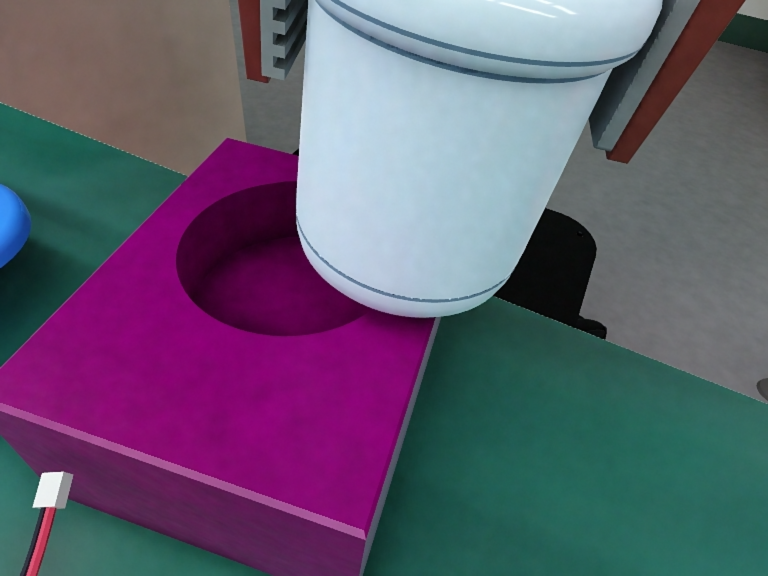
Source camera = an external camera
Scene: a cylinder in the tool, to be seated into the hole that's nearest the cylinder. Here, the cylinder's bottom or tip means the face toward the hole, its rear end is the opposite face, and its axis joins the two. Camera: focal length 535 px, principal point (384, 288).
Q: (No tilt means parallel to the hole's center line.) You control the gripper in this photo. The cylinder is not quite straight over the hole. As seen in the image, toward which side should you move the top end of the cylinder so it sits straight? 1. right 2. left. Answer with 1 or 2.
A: 2
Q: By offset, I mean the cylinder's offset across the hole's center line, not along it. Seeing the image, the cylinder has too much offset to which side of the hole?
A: The right
